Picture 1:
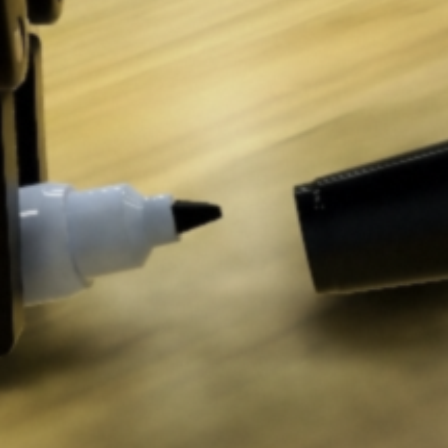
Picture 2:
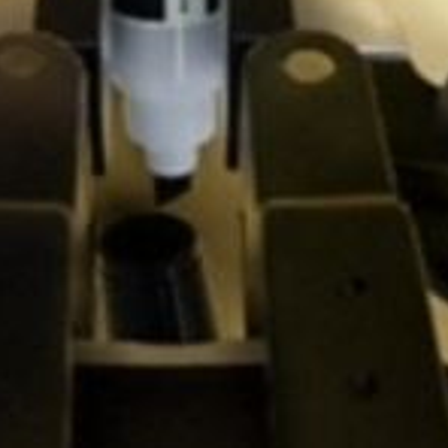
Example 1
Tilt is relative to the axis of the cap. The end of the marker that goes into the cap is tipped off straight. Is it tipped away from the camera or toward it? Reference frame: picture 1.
toward
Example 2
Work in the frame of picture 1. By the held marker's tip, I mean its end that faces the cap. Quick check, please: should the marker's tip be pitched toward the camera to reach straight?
No
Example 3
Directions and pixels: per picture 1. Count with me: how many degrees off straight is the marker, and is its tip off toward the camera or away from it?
4.7 degrees, toward the camera.
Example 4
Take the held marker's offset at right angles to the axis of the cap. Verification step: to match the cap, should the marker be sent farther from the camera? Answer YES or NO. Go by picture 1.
NO
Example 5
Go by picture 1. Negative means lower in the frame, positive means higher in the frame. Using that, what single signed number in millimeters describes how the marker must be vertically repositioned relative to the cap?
-6.5 mm
